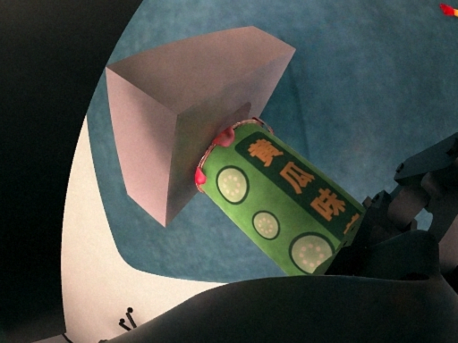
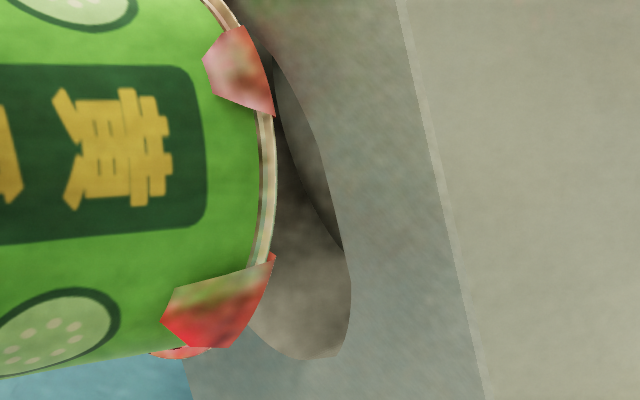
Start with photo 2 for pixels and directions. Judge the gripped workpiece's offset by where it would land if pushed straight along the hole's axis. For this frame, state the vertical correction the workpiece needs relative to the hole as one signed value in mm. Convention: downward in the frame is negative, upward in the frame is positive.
-8 mm

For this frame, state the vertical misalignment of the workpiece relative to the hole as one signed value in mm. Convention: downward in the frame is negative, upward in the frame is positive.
+8 mm

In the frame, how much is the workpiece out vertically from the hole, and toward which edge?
8 mm, toward the top edge

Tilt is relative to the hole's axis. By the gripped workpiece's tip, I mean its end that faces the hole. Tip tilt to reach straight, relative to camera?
16° toward the camera.

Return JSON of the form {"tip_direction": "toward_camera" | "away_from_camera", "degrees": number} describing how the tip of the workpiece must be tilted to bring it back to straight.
{"tip_direction": "toward_camera", "degrees": 16}

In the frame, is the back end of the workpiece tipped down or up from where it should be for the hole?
up

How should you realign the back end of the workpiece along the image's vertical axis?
Tilt it down

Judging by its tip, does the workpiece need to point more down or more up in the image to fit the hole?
up
